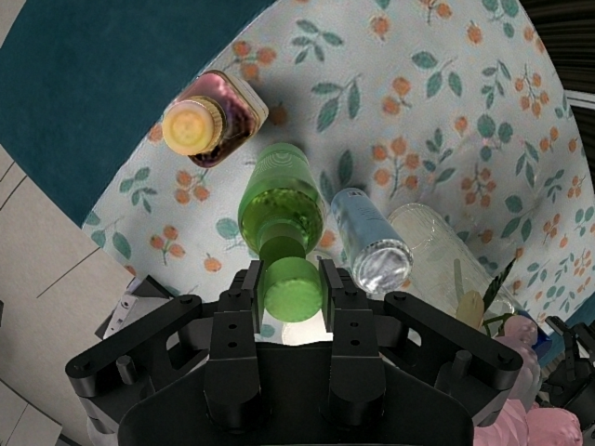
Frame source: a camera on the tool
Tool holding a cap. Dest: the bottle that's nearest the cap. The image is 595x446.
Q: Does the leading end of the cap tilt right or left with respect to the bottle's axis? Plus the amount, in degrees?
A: Left, 1°
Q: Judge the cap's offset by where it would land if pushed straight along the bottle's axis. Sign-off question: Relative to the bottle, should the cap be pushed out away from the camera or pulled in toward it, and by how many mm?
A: In toward the camera, 5.5 mm
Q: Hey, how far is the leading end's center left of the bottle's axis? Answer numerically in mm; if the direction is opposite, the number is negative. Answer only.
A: -4.8
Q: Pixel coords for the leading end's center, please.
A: (291,280)
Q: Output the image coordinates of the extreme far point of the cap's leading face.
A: (292,301)
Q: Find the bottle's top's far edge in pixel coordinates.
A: (283,276)
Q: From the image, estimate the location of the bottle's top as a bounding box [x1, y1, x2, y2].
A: [259, 236, 305, 276]
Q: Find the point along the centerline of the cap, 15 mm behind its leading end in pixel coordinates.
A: (293,298)
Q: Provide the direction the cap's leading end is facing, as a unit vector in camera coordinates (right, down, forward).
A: [-0.06, -0.42, 0.91]
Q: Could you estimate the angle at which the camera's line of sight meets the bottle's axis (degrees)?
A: 31°
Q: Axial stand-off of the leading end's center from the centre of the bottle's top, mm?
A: 15.1 mm
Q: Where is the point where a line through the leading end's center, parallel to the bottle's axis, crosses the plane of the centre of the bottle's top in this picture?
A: (291,265)
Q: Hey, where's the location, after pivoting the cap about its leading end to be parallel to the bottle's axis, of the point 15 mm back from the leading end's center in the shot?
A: (292,298)
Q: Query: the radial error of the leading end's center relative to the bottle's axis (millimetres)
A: 7.3 mm
